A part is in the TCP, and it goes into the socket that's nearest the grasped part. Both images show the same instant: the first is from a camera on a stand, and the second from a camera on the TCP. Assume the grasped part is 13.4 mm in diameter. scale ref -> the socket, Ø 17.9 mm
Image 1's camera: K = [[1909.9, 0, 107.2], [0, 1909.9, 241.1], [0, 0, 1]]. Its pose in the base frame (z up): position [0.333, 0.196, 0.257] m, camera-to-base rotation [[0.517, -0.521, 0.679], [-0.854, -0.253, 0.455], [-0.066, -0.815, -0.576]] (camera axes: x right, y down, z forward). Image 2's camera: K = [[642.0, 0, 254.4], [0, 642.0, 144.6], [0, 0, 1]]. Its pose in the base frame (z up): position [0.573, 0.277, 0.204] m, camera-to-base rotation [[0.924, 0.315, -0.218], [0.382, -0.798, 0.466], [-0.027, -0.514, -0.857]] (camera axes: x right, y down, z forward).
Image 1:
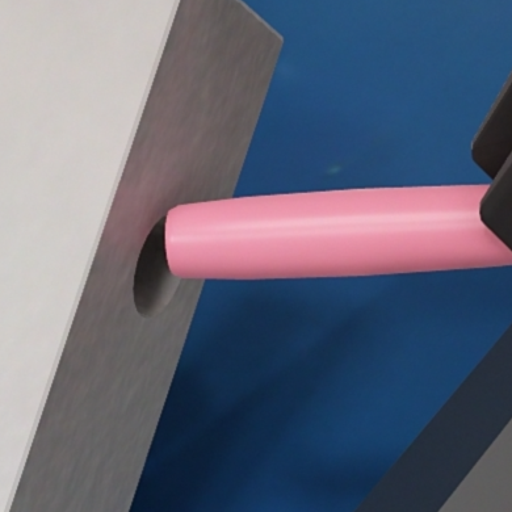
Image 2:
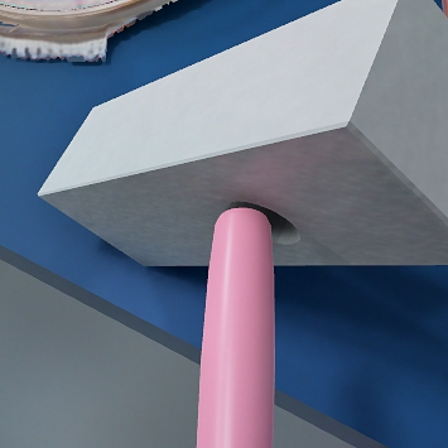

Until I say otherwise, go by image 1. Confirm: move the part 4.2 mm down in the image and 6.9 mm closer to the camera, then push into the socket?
Not yet. That move goes the wrong way. Swing the part's tail end 19 deg down in the image and 12 deg closer to the camera, pivoting on its leading end. Move the part 4.2 mm down in the image and 6.9 mm farther from the camera. Then guide it straight in.
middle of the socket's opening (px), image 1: (161, 265)
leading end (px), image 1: (172, 242)
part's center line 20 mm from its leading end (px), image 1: (296, 235)
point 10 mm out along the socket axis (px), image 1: (214, 281)
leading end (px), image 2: (243, 220)
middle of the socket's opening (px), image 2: (262, 223)
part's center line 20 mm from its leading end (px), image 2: (240, 310)
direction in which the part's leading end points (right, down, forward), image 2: [0.02, -0.79, 0.61]
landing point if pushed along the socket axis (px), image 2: (250, 204)
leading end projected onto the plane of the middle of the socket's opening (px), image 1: (150, 235)
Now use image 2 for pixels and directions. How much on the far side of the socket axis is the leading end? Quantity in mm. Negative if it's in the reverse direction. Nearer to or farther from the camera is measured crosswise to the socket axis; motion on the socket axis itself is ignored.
-7.0
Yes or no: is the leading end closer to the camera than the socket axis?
yes
